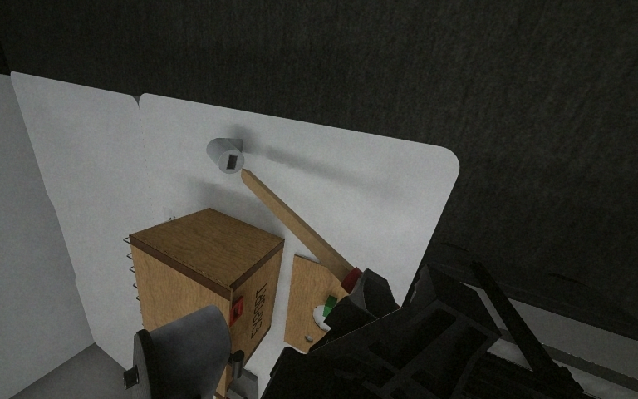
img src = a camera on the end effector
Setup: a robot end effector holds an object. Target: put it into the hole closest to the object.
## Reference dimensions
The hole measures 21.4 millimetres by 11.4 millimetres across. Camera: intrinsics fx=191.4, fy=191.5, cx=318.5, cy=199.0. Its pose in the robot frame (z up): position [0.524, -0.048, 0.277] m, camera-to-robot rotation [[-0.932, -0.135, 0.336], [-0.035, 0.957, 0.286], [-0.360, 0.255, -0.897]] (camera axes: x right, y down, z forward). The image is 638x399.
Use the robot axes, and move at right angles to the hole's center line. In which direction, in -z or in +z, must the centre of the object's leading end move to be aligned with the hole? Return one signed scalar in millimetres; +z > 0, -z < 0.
5.2
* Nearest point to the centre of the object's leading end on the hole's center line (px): (238,169)
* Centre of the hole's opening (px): (232,162)
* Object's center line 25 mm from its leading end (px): (250,180)
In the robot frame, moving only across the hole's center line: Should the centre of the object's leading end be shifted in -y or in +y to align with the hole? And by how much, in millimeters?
4.5 mm -y
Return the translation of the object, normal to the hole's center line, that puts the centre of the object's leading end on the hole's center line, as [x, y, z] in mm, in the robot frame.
[0.2, -4.5, 5.2]
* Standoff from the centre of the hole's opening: 21.3 mm
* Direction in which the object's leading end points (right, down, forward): [-0.68, -0.54, 0.49]
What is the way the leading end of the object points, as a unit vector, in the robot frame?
[0.87, -0.35, -0.33]
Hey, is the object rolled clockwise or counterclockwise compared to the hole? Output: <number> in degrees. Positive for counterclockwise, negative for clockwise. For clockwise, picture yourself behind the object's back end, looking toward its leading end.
5
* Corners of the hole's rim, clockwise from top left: (229,155), (237,156), (234,169), (226,168)
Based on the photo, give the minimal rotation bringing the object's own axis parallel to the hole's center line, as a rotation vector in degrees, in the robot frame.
[0, 0, 0]
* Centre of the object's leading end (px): (241,172)
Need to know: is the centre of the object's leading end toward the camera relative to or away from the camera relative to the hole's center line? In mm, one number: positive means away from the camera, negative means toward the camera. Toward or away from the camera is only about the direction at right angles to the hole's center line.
6.9
